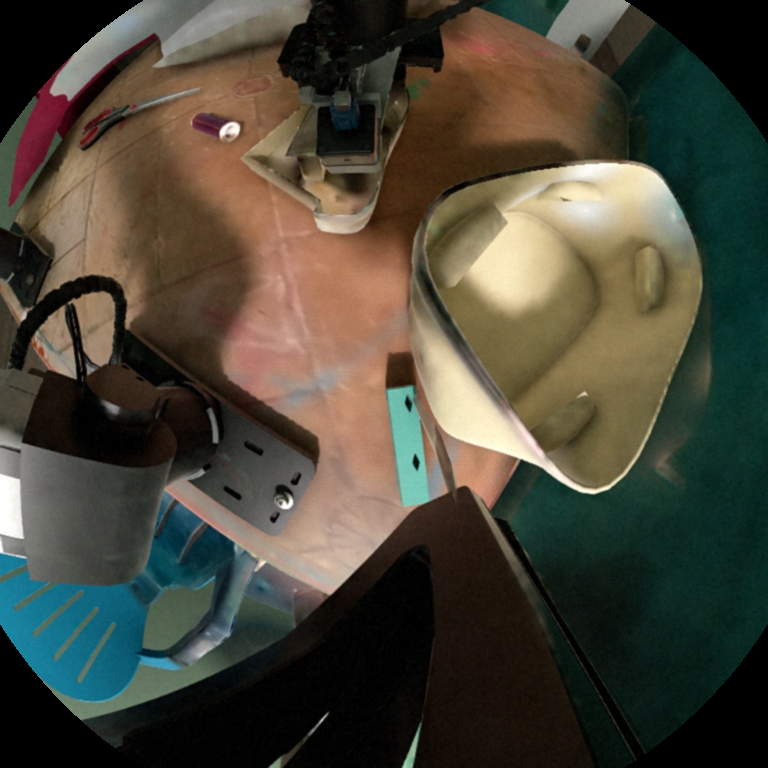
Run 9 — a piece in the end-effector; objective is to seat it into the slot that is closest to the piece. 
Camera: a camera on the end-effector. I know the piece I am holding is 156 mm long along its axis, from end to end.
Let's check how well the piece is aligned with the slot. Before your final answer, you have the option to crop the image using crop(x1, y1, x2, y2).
crop(370, 360, 470, 460)
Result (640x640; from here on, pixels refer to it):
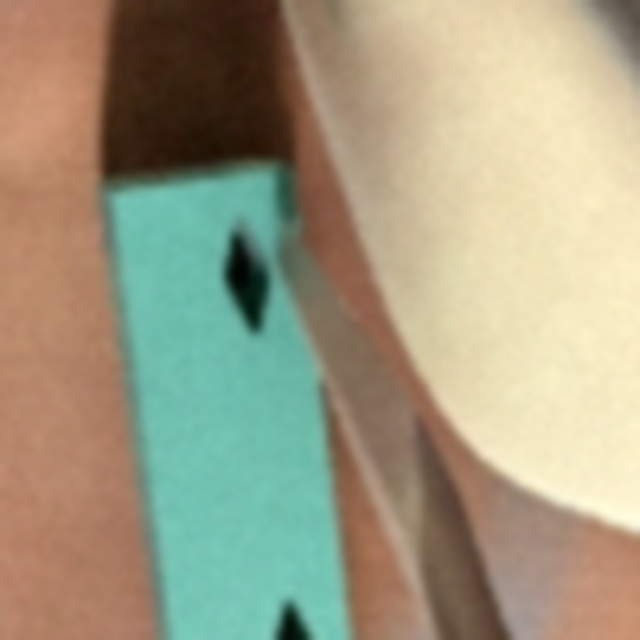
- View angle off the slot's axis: 8°
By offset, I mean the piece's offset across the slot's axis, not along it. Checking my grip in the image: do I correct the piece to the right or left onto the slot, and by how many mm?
Left, 3.5 mm
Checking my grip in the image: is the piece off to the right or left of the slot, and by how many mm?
Right, 3.5 mm
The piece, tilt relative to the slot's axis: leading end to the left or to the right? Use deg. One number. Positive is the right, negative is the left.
+5
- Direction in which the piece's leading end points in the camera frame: [0.04, -0.09, 0.99]
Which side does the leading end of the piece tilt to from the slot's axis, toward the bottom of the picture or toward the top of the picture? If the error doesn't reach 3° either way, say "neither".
Up
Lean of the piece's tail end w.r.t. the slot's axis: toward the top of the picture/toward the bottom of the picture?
Down
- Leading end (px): [287, 256]
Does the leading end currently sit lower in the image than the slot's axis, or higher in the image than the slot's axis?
Higher
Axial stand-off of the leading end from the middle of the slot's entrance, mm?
Hard to tell from nearly end-on: roughly 0 to 17 mm. A look from the side would settle it.
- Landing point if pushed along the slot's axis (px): [284, 254]
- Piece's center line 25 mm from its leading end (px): [304, 300]
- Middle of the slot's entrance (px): [247, 275]
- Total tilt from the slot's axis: 6°
